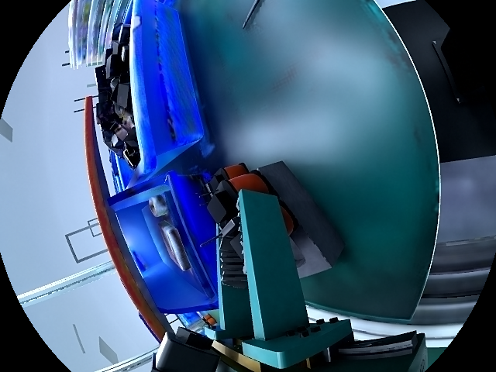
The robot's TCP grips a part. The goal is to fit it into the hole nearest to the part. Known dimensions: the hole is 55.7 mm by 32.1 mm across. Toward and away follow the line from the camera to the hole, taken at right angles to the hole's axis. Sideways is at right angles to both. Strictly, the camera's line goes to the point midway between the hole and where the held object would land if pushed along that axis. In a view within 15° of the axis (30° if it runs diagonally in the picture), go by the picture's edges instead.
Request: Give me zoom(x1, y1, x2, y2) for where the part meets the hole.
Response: zoom(100, 90, 360, 350)
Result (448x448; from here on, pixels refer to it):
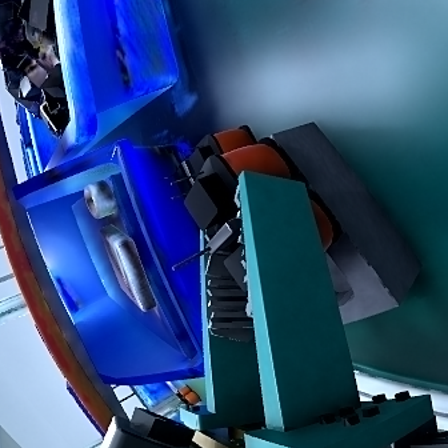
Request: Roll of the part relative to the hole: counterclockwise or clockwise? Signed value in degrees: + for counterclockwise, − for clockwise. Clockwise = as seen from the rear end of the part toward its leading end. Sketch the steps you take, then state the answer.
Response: Across its leading end, its midline runs from (252, 153) to (324, 248)
Matched to the hole, that would run from (252, 152) to (324, 248)
So it's rolled about 0°
=> 0
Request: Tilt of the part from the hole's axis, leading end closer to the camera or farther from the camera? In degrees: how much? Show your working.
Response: If it were straight, the part would be seen about 45° from end-on
It's seen about 45° from end-on
Its rear end leans 45 - 45 = 0°
=> 0°
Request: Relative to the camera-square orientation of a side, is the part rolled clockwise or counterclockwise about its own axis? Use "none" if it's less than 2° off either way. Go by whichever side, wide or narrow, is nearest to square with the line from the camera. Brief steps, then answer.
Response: Across its leading end, its midline runs from (252, 153) to (324, 248)
Square to the camera, that would run from (256, 147) to (318, 251)
So it's rolled about 9° counterclockwise
=> Counterclockwise
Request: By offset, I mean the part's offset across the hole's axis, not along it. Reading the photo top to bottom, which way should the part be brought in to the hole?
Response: Toward the bottom
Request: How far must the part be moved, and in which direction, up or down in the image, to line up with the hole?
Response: 28.3 mm down
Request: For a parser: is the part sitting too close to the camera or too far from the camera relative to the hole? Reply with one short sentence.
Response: It is too close to the camera.
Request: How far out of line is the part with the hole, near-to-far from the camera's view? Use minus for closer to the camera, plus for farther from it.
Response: -20.1 mm
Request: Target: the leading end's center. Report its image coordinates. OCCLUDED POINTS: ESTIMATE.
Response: (287, 199)
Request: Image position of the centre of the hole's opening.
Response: (305, 262)
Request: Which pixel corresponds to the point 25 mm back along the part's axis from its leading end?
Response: (246, 223)
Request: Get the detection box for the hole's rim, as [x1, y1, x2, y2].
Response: [262, 207, 353, 310]
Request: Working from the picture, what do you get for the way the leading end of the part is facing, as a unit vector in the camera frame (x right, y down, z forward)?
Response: [0.69, -0.28, 0.67]
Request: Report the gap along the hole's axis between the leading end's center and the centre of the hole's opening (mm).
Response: 4.9
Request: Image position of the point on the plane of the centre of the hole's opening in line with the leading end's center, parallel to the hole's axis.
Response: (294, 195)
